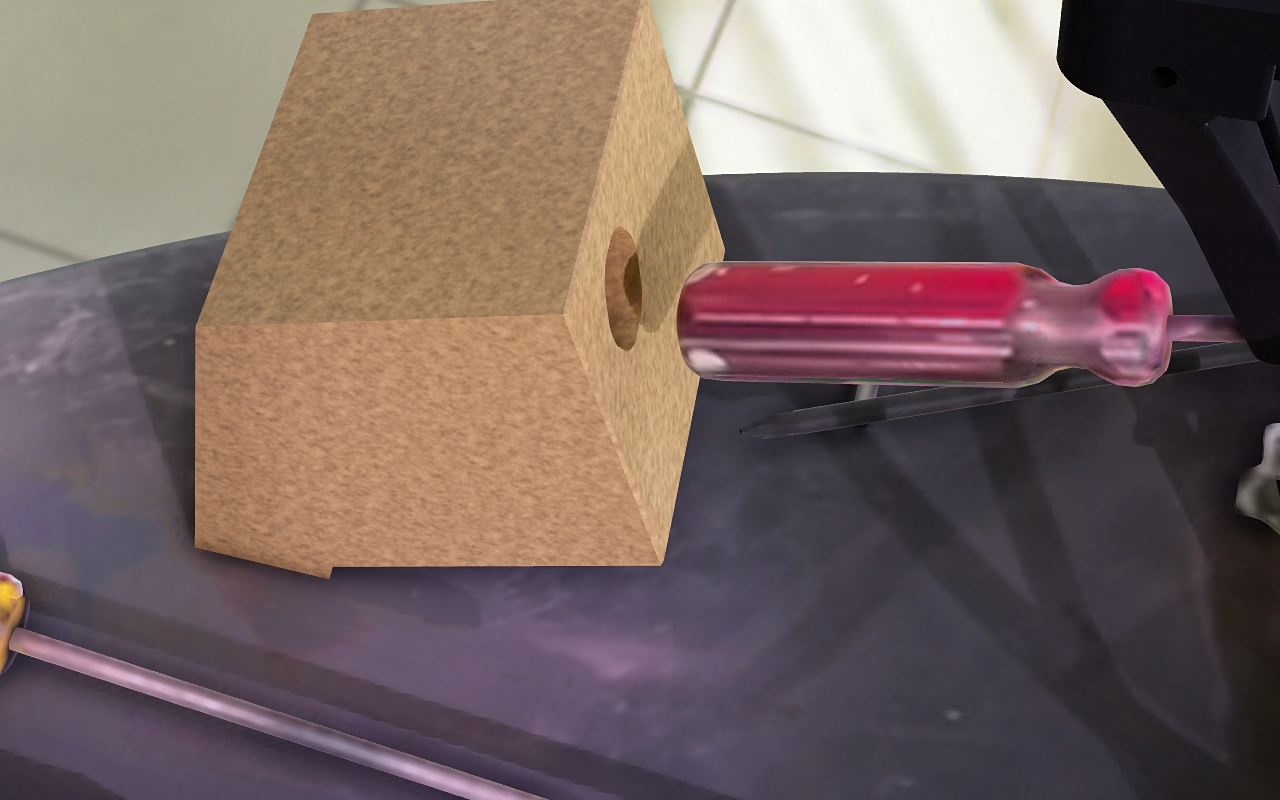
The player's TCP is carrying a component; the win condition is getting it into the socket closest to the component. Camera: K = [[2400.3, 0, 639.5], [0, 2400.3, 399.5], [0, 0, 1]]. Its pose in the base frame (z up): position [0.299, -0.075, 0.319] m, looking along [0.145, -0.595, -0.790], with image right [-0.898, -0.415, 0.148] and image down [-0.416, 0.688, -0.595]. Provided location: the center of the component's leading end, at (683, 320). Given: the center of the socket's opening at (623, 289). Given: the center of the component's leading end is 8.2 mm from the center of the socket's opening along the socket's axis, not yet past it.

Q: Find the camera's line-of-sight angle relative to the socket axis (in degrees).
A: 73°
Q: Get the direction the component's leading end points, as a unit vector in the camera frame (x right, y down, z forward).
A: [-0.93, -0.03, 0.37]
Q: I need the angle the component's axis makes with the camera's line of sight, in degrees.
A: 69°
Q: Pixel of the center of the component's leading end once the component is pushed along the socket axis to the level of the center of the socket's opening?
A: (628, 322)
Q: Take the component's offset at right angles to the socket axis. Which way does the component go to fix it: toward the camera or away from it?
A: Toward the camera, 2 mm.
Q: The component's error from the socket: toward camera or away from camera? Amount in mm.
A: Away from camera, 2 mm.
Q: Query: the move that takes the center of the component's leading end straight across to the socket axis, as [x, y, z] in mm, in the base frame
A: [2.2, -1.9, 4.0]
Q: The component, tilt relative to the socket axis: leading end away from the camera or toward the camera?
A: away
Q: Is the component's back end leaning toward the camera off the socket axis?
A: yes
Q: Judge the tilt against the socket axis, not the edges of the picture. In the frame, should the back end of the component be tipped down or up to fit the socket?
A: up
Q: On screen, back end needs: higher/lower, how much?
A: Higher, 3°
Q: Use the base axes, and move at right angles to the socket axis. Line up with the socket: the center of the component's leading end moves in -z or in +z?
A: +z
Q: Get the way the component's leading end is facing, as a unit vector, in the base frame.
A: [0.90, 0.14, -0.42]
